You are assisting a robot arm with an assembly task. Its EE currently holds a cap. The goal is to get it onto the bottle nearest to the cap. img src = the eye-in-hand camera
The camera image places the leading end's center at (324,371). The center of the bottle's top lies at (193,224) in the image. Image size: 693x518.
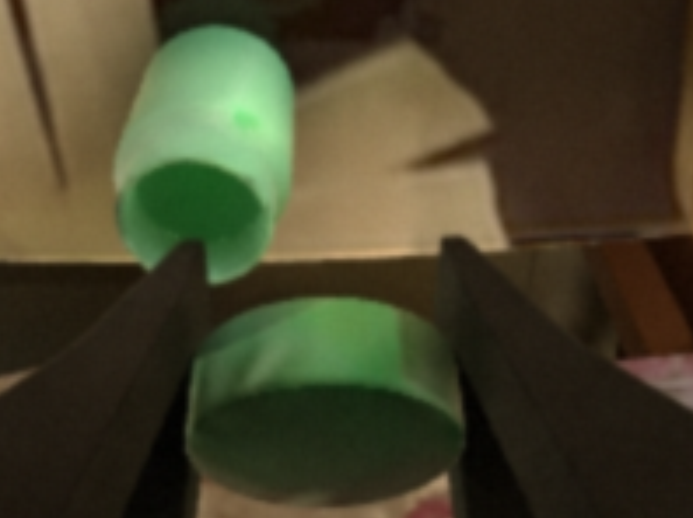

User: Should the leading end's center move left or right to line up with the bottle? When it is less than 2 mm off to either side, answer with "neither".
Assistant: Left
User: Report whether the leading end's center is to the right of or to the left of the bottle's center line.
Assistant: Right
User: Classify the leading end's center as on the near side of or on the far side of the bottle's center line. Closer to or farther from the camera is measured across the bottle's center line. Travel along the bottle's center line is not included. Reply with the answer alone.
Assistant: Near side
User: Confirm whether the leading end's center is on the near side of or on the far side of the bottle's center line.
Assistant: Near side
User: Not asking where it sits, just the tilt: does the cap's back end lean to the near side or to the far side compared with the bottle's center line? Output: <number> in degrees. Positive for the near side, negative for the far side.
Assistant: -14
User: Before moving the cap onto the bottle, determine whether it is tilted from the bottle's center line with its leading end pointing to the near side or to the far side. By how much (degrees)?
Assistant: 14° to the near side
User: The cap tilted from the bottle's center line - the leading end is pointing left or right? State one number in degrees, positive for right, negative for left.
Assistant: -2
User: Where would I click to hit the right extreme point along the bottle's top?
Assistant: (274,231)
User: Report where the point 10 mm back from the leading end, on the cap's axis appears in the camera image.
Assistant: (325,448)
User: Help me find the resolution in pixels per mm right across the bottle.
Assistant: 6.5
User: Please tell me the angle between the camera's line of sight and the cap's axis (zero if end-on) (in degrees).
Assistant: 58
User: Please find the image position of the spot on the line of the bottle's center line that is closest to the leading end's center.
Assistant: (159,413)
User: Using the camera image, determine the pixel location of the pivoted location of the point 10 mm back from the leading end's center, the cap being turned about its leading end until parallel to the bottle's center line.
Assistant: (325,435)
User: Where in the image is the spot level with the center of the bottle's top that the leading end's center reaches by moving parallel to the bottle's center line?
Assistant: (319,183)
